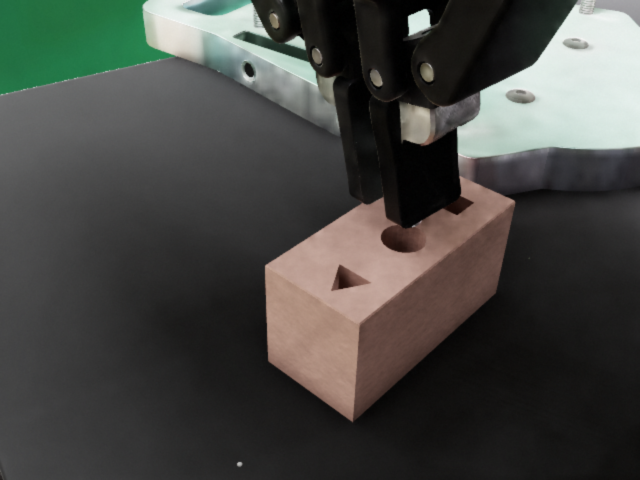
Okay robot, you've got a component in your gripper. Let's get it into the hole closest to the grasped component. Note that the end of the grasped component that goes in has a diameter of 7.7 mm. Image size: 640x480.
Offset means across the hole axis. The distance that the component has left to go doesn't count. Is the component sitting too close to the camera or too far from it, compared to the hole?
Too far

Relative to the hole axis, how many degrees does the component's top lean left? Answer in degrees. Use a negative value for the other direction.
9.6

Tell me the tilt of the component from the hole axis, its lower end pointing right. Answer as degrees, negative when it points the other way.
9.6
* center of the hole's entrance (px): [403, 238]
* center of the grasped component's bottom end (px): [408, 220]
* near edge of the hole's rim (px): [402, 252]
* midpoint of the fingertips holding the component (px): [403, 198]
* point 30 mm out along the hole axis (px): [413, 146]
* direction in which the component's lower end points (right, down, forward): [0.15, 0.79, 0.59]
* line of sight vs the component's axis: 54.3 deg
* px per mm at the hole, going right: 3.5

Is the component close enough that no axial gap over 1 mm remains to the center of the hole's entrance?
yes
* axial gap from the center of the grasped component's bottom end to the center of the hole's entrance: 0.7 mm
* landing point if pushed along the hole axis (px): [408, 222]
